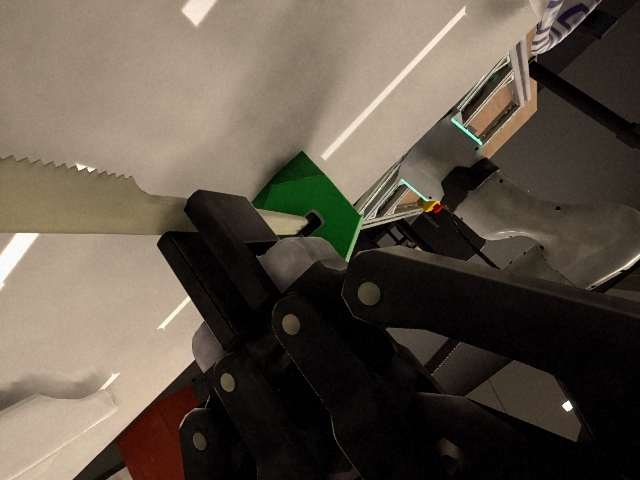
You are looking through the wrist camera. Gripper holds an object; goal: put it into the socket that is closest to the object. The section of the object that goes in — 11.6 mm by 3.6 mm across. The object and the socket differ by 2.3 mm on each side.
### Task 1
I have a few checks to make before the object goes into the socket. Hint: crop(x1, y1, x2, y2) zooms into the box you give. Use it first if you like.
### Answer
crop(260, 170, 360, 270)
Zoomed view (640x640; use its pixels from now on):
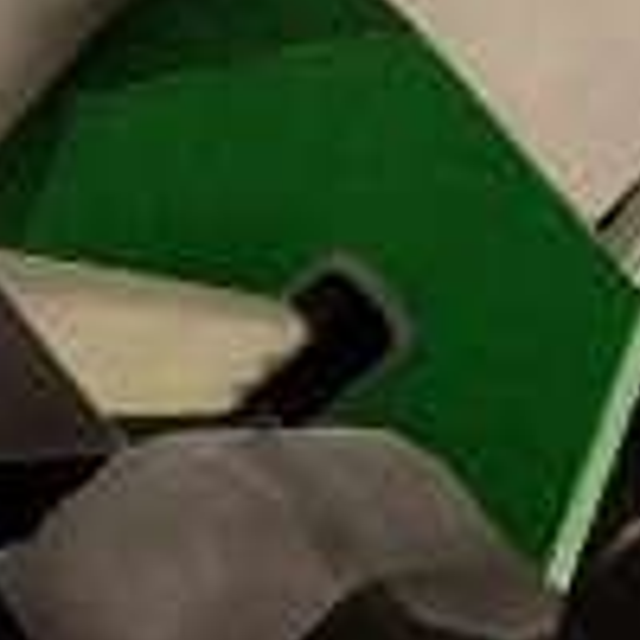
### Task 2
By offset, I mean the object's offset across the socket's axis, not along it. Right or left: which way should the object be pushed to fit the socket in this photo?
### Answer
It should be pushed to the right.
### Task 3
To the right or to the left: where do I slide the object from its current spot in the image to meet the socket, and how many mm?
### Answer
To the right, 1.5 mm
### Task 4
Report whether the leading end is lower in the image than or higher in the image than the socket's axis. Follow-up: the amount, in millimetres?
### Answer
0.6 mm higher
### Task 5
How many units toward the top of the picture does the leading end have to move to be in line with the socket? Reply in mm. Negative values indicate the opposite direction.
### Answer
-0.6
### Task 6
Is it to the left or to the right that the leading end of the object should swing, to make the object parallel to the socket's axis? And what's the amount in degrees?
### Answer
15° left
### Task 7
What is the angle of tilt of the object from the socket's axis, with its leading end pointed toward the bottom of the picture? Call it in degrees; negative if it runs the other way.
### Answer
1
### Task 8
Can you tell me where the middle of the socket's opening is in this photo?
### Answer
(294, 365)
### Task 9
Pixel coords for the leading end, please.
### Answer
(263, 357)
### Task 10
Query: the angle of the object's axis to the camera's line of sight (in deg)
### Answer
29
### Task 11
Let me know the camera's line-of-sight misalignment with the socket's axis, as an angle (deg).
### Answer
13
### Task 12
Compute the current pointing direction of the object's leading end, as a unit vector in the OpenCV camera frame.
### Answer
[0.42, -0.01, 0.91]
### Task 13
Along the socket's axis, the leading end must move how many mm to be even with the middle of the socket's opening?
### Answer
Hard to tell when looking along the axis: probably 0 to 12 mm. A look from the side would settle it.
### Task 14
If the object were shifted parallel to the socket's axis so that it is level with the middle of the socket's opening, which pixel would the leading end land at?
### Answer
(276, 358)
